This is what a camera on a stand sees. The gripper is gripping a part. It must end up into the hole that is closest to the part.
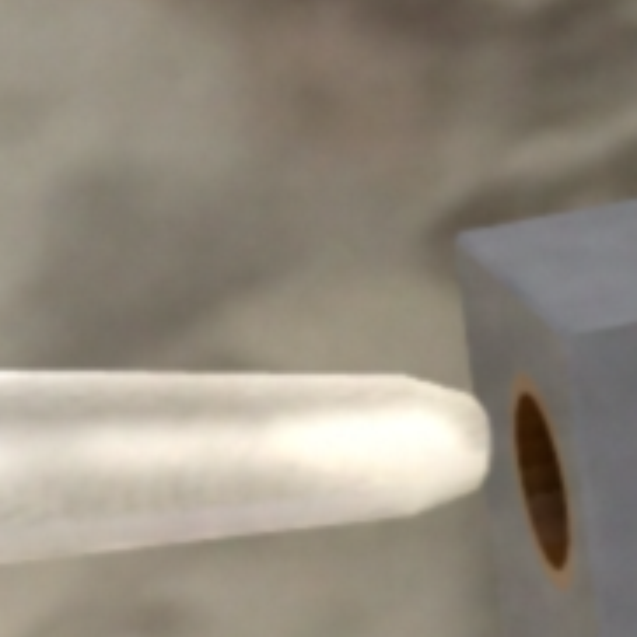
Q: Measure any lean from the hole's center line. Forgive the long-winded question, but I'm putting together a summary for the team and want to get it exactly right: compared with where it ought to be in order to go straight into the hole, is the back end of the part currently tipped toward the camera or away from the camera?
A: Toward

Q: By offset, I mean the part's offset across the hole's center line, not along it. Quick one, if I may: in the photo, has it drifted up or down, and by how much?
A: Up, 3.4 mm

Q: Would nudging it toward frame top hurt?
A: Yes

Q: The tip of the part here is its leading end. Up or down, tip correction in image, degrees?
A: Up 8°

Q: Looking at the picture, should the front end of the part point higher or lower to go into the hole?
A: higher

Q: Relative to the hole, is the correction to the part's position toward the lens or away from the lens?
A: Away from the lens

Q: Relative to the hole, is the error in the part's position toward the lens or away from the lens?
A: Toward the lens
